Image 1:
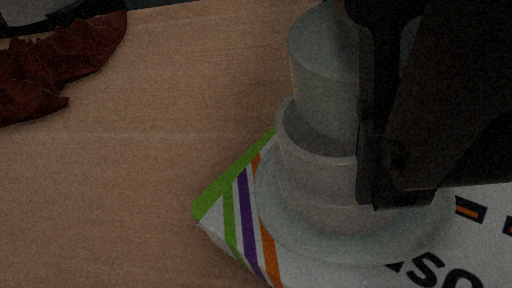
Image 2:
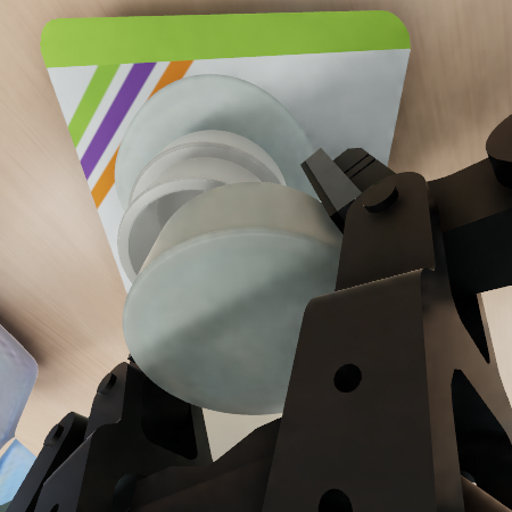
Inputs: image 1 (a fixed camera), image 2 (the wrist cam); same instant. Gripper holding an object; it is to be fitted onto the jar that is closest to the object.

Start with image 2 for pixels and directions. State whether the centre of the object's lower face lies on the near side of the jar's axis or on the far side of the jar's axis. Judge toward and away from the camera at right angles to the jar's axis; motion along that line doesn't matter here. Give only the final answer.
Far side
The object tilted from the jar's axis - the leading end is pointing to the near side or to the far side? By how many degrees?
0.6 degrees to the near side
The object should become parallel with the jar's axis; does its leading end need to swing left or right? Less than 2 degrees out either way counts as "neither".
neither
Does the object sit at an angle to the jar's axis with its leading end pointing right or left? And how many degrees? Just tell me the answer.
1.0 degrees left
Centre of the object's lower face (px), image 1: (372, 89)
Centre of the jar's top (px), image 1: (338, 113)
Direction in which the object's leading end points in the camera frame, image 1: [0.19, 0.67, 0.71]
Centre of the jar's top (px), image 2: (201, 261)
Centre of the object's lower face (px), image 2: (254, 280)
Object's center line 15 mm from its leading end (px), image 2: (254, 319)
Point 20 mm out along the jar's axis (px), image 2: (187, 311)
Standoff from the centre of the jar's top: 1.9 mm
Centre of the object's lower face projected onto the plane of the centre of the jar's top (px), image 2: (254, 276)
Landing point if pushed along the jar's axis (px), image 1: (371, 93)
